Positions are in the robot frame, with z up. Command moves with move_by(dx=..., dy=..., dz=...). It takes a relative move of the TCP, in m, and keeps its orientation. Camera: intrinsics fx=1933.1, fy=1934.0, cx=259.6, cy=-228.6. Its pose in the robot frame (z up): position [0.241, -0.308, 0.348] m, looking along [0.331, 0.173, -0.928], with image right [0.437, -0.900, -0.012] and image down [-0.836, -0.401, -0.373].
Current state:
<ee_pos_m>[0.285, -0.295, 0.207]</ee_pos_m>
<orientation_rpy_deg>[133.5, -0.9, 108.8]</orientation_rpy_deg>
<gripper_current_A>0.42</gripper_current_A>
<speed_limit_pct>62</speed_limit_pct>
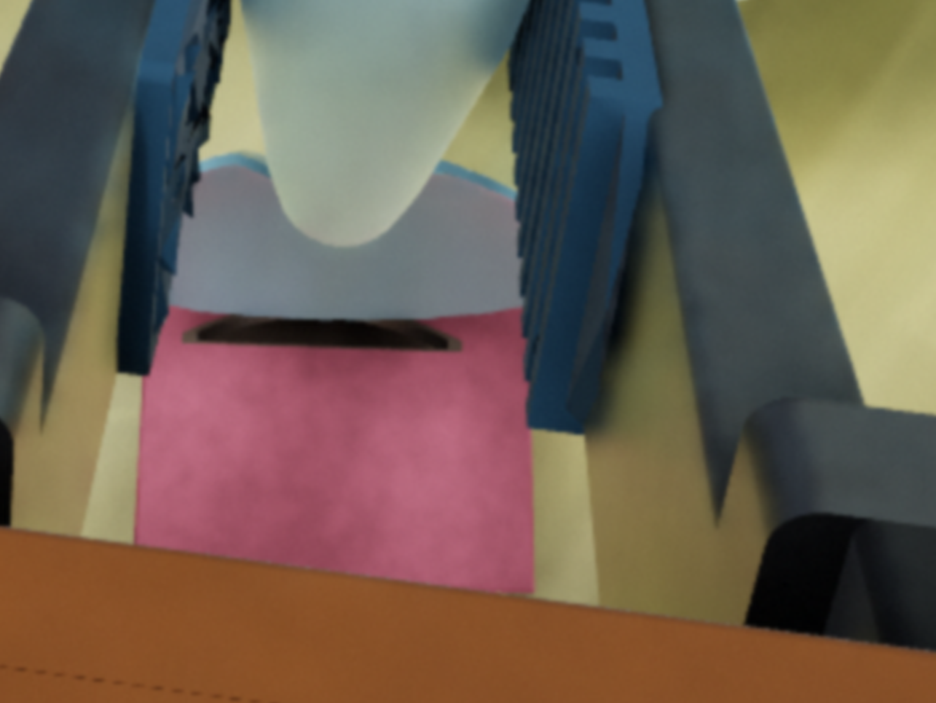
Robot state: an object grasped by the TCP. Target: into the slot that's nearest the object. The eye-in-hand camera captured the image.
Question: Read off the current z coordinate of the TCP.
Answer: 0.207 m
